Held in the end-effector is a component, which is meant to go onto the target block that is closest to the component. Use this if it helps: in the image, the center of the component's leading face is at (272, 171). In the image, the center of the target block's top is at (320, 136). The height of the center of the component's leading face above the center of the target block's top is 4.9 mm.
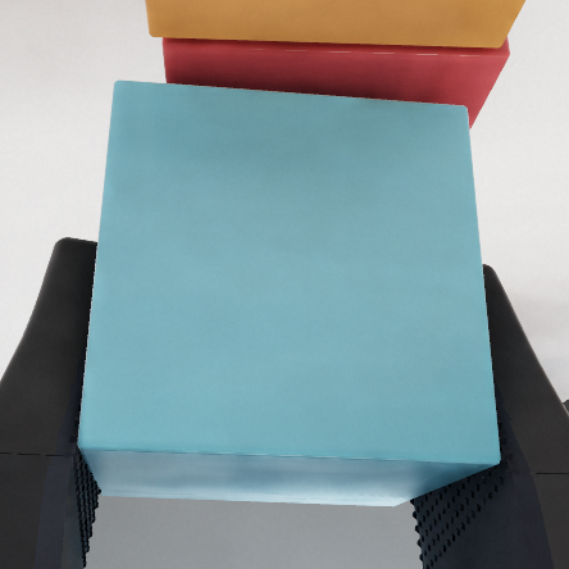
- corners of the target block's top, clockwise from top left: (159, 44), (514, 54), (436, 202), (176, 198)
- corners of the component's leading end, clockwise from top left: (110, 76), (468, 103), (386, 238), (122, 223)
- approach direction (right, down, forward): [-0.01, -0.92, 0.40]
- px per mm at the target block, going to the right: 7.5
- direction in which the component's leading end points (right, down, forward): [0.00, -0.91, 0.41]
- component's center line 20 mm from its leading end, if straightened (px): (273, 317)
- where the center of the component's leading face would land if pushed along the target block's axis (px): (272, 138)
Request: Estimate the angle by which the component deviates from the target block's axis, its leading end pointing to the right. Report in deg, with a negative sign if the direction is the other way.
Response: 1
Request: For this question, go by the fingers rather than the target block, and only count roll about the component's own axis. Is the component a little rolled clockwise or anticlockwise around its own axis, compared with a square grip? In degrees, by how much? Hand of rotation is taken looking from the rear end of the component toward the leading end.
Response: anticlockwise, 1 degree
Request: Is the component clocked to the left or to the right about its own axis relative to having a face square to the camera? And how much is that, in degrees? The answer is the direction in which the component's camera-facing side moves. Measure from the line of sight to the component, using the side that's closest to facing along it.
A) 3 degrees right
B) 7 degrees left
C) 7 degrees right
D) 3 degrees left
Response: C
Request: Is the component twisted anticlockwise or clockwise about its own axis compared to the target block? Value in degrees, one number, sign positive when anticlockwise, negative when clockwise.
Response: -4
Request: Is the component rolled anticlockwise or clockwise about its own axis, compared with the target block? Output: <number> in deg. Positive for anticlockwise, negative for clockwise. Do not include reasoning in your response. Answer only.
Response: -4
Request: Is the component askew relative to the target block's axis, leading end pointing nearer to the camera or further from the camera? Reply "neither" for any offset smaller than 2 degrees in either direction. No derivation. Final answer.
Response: neither
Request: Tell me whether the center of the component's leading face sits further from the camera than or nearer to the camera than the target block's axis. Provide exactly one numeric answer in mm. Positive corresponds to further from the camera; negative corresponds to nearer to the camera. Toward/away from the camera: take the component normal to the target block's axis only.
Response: 0
